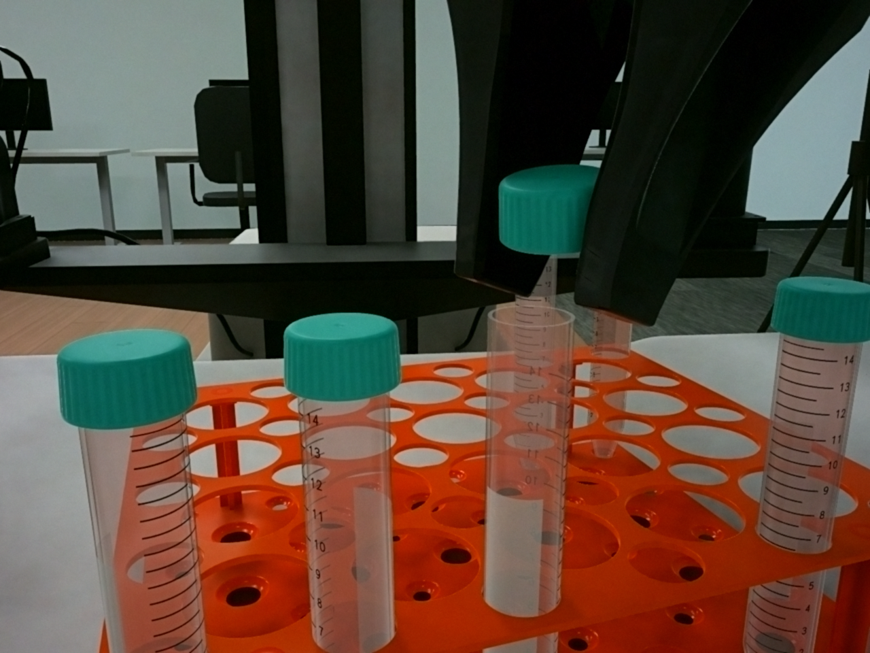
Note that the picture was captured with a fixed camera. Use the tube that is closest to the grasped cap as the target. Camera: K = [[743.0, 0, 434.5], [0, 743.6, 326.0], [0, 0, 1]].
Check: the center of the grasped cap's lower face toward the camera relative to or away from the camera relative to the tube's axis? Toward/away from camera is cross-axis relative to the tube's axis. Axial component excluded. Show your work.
Bottom at (557, 234), tube at (531, 315)
Gap along the axis ≈ 16.3 mm
Pushed straight on, it lands at (554, 321)
Its miss has a component of 5.1 px toward the camera
Scale that way ≈ 1.31 px/mm
Offset = 5.1 / 1.31 = 3.9 mm
=> Toward

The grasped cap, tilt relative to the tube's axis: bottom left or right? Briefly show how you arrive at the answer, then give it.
Bottom at (557, 234)
10 mm back along its center line: (555, 180)
If it were straight, that would be at (560, 179)
The difference has a component of 4.3 px left
At about 5.7 px/mm, that's 4.3 / 5.7 = 0.8 mm
Its top leans asin(0.8 / 10) = 5° that way, so its bottom points right
=> Right

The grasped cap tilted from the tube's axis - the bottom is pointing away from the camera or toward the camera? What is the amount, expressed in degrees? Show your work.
If it were straight, the grasped cap would be seen about 82° from end-on
It's seen about 71° from end-on
Its top leans 82 - 71 = 11° toward the camera, so its bottom points away from the camera
=> Away, 11°
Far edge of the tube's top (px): (532, 305)
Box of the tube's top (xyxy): [488, 305, 574, 326]
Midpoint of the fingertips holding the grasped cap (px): (547, 301)
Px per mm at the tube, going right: 5.2
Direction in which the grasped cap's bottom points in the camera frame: [0.10, 0.90, 0.42]
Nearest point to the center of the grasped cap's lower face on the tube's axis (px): (534, 231)
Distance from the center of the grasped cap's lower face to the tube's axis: 5.8 mm
